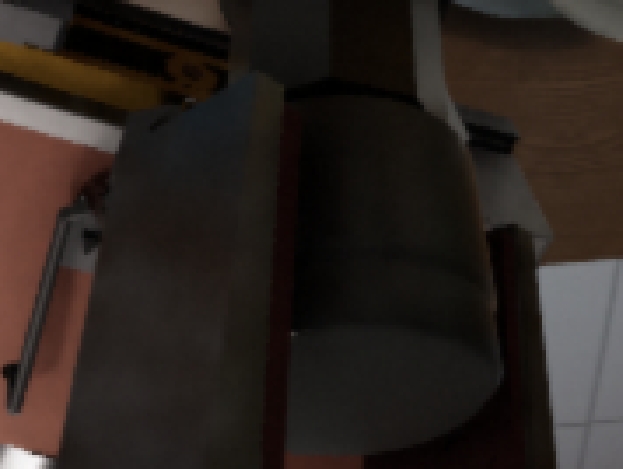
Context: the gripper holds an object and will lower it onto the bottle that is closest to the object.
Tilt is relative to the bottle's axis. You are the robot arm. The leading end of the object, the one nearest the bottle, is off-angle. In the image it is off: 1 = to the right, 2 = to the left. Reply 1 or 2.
2
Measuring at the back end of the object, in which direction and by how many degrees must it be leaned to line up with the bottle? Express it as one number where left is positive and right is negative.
+3.0°
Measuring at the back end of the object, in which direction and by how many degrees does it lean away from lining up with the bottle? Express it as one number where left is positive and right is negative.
-3.0°
